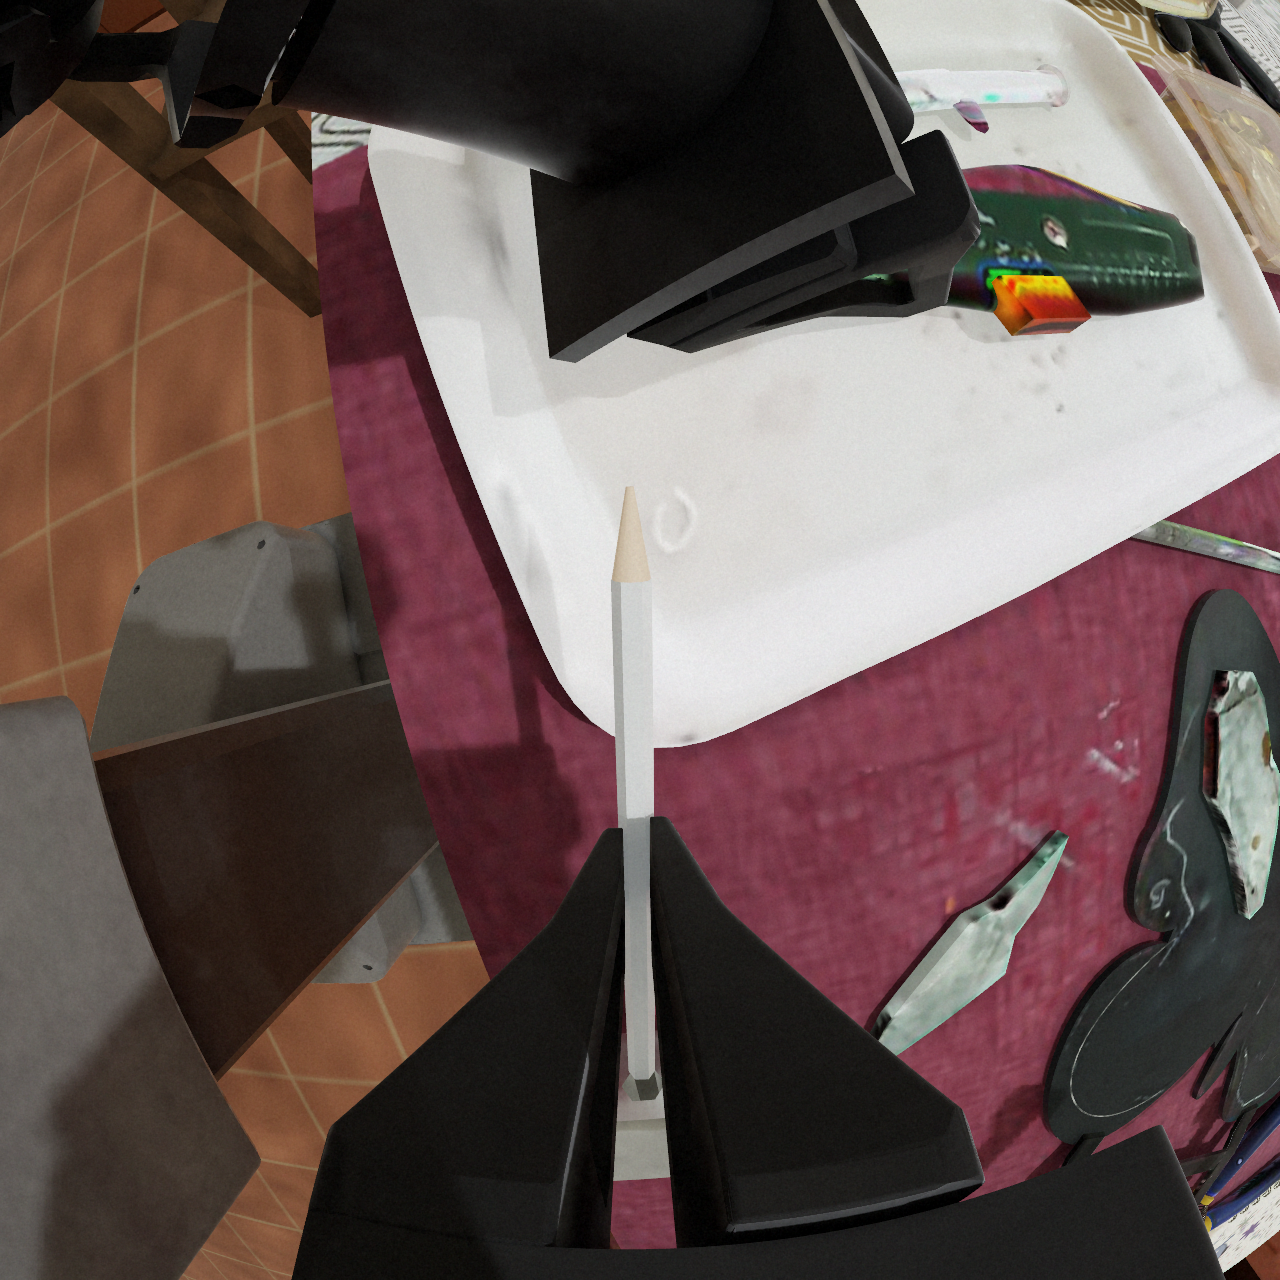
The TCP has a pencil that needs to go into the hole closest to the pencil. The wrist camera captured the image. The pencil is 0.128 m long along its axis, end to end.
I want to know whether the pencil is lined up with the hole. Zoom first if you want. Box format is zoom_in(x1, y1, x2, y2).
zoom_in(560, 1010, 690, 1140)
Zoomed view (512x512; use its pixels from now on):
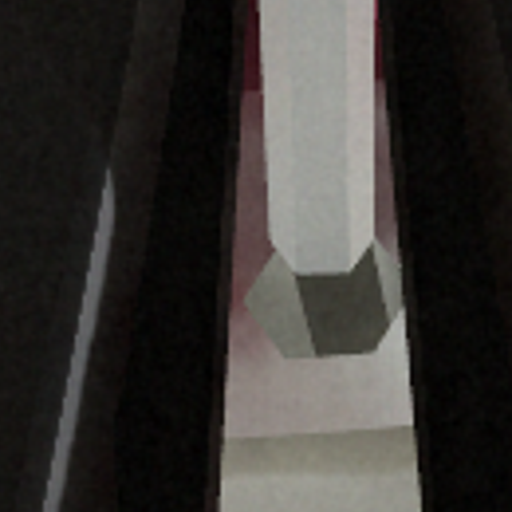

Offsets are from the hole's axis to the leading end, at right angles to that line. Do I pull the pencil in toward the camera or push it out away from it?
Pull it in toward the camera, 3 mm.

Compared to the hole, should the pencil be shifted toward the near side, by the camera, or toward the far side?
Toward the near side, 3 mm.

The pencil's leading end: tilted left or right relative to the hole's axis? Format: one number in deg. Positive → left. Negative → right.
6.7

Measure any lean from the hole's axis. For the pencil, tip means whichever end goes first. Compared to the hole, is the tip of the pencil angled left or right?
Left.

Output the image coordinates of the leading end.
[322, 239]

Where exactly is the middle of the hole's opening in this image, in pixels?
[328, 294]

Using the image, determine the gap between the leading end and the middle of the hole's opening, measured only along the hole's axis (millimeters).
2 mm

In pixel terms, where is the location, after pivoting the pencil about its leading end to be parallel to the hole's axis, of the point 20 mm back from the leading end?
[275, 41]

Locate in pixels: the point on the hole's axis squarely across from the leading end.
[324, 279]

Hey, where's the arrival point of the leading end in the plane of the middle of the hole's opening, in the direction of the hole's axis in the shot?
[325, 254]
